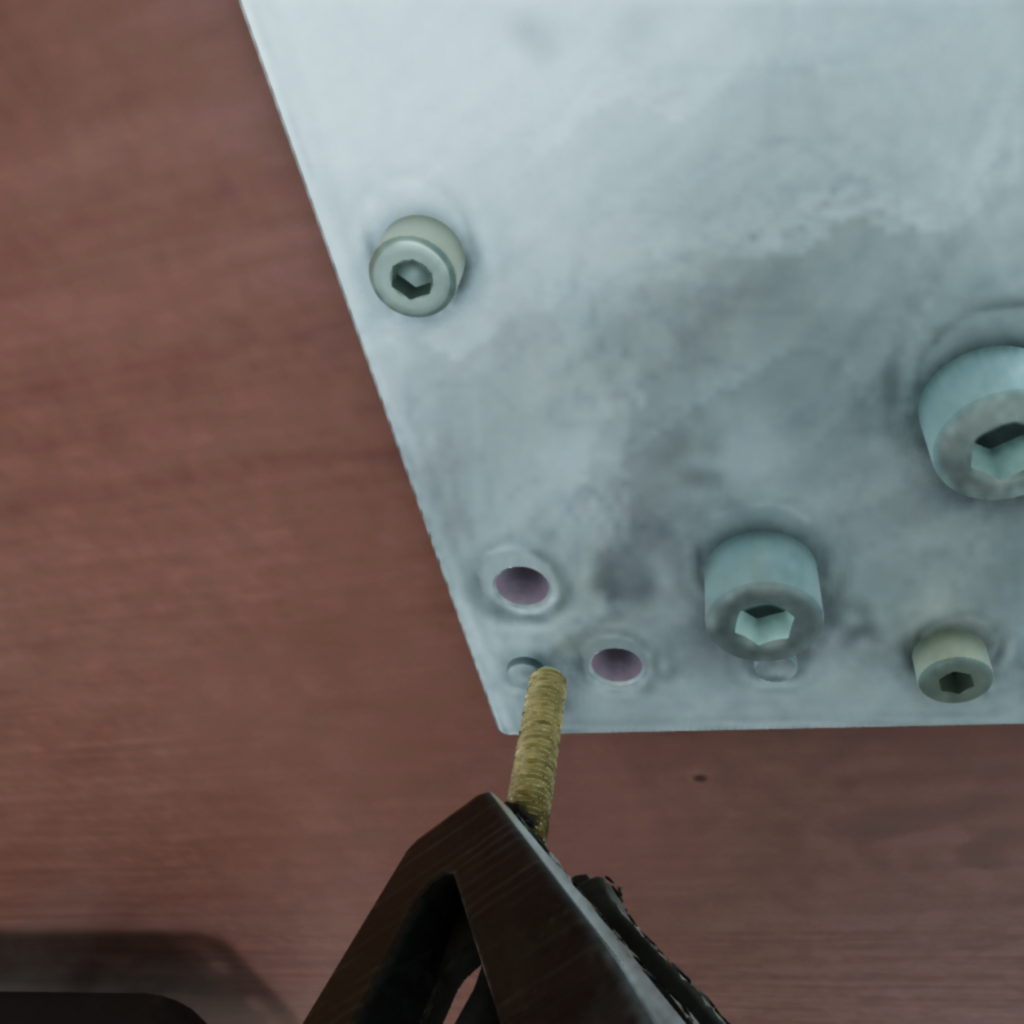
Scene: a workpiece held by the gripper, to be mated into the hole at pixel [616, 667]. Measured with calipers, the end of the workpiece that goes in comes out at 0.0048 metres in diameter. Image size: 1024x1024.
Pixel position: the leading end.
(548, 677)
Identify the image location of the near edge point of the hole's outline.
(619, 650)
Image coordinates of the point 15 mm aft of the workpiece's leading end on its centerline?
(535, 760)
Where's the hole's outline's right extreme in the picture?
(642, 670)
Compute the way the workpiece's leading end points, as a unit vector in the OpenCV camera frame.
[0.13, -0.48, 0.87]
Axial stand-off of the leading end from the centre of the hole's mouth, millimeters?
3.5 mm
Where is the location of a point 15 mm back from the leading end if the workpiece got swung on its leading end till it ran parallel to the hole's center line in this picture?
(534, 778)
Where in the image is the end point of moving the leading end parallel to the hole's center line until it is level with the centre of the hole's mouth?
(551, 656)
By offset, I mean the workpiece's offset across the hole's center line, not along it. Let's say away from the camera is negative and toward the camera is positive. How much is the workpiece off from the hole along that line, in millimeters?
+0.6 mm
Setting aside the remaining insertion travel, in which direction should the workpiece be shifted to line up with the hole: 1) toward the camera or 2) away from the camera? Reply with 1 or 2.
2
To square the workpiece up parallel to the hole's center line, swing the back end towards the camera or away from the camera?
Away
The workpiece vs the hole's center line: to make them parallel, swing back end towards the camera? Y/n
No
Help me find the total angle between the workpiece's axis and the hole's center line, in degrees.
12°
